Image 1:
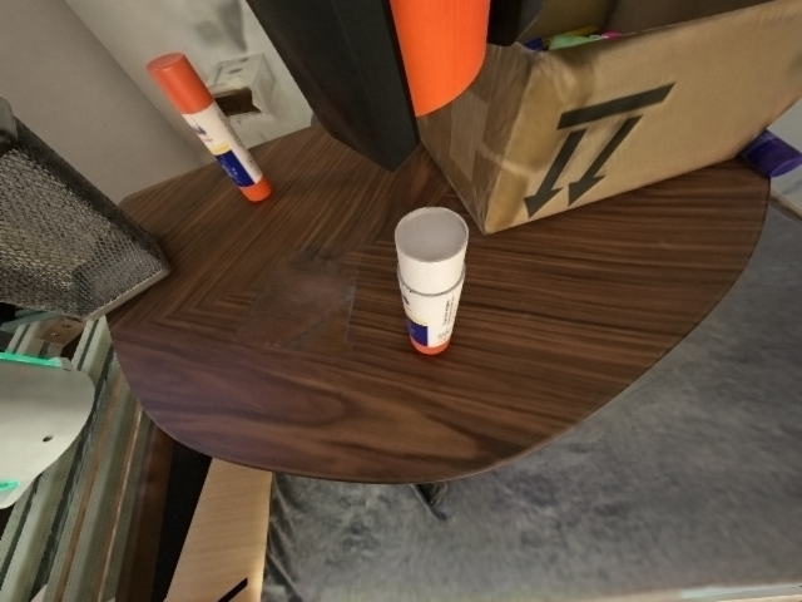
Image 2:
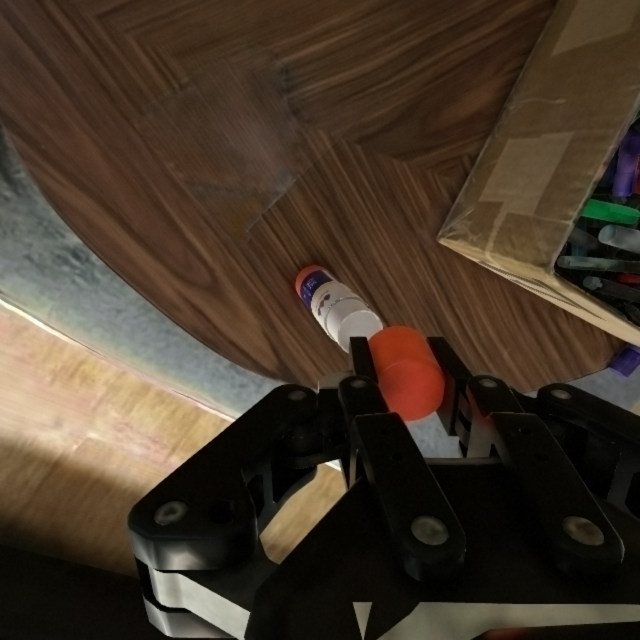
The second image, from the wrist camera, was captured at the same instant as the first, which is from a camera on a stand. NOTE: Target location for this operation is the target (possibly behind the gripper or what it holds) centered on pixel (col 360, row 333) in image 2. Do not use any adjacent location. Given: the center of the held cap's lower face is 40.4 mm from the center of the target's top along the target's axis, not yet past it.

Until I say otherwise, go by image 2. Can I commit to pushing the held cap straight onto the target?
No. Tilt the held cap's back end 13° right and 5° toward the top of the picture, pivoting on its leading end. Shift the held cap 5.9 mm toward the bottom of the picture. Then slide it straight on.
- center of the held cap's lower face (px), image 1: (409, 63)
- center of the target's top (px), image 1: (430, 232)
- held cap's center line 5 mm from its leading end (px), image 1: (404, 28)
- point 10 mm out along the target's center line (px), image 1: (431, 208)
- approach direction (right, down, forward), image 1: [0.10, 0.46, 0.88]
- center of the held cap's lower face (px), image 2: (395, 355)
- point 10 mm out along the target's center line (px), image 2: (367, 340)
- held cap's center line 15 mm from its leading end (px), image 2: (403, 376)
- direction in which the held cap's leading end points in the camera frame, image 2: [-0.03, -0.42, 0.91]
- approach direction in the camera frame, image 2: [-0.25, -0.33, 0.91]
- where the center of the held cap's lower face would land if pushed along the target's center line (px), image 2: (361, 322)
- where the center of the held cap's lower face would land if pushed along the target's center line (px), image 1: (418, 223)
